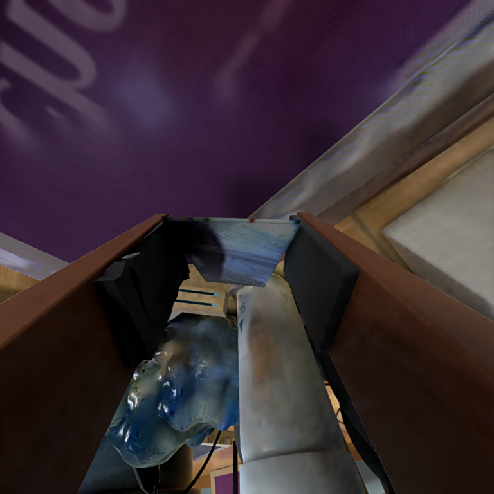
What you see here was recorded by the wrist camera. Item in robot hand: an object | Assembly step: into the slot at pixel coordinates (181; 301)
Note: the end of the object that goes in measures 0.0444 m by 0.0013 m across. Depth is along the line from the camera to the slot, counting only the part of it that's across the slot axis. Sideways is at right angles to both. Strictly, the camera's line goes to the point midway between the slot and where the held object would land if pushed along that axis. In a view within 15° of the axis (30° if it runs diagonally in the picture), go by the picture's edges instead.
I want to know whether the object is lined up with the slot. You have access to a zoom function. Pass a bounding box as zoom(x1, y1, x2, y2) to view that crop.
zoom(90, 150, 390, 450)
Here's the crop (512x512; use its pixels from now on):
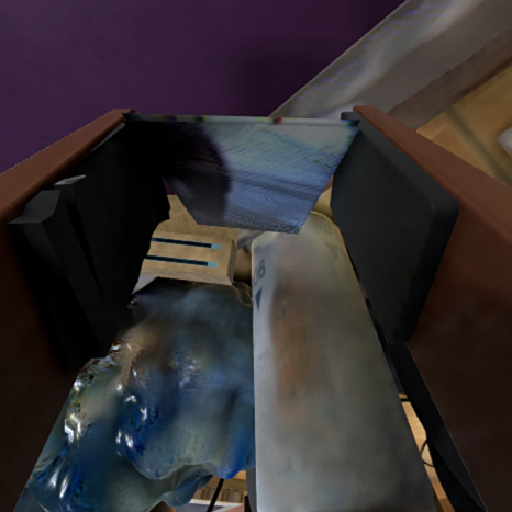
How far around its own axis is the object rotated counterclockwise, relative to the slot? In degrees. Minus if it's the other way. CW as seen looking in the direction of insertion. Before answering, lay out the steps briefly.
Across its leading end, its midline runs from (198, 224) to (297, 233)
Matched to the slot, that would run from (198, 222) to (297, 234)
So it's rolled about 2° counterclockwise
So: 2
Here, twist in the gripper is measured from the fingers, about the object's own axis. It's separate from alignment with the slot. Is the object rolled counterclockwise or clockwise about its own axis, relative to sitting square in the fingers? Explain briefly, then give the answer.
Across its leading end, its midline runs from (198, 224) to (297, 233)
Square in the fingers, that would run from (197, 230) to (297, 226)
So it's rolled about 7° clockwise
So: clockwise
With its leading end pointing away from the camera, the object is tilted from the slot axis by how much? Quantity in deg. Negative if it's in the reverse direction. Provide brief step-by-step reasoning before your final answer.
Leading end at (248, 228)
50 mm back along its center line: (245, 191)
If it were straight, that would be at (245, 176)
The difference has a component of 13.4 px towards the camera
At about 3.22 px/mm, that's 13.4 / 3.22 = 4.2 mm
Its rear end leans asin(4.2 / 50) = 5° that way, so its leading end points away from the camera
So: 5
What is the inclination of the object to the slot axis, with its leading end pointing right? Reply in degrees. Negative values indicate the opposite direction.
3
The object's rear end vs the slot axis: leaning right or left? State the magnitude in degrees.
3° left
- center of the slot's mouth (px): (155, 258)
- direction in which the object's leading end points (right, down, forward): [-0.05, 0.41, 0.91]
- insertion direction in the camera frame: [-0.04, 0.50, 0.87]
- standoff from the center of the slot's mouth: 3.4 mm
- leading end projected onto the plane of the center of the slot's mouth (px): (248, 230)
